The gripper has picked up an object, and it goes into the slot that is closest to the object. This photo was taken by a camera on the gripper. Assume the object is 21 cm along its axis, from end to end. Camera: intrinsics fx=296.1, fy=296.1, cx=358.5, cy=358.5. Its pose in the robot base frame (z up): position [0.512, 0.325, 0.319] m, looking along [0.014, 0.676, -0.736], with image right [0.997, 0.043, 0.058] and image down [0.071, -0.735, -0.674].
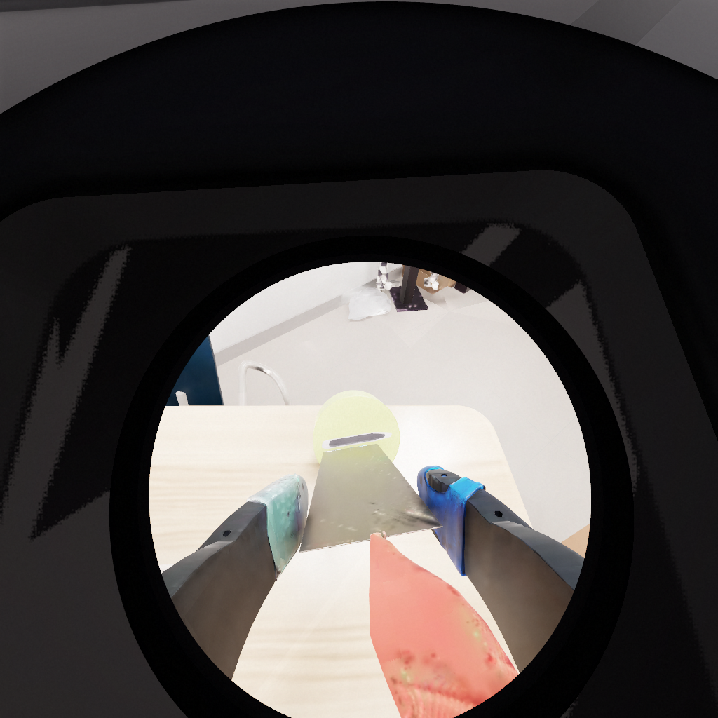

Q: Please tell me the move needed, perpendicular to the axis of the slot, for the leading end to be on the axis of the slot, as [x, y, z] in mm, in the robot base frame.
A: [7.4, 1.7, 0.6]

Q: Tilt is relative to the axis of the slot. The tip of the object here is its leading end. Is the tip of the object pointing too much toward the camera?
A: No

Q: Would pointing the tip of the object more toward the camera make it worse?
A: No

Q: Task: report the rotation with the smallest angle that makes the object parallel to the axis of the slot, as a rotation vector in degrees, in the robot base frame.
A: [8, 2, 0]

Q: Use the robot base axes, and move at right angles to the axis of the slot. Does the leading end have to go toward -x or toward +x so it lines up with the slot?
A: +x

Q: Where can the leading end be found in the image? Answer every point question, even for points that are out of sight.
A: (350, 447)

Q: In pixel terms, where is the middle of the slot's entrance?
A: (357, 439)

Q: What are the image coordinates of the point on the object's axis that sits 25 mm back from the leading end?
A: (352, 453)

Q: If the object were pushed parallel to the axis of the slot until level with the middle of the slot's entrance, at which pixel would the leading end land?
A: (348, 440)
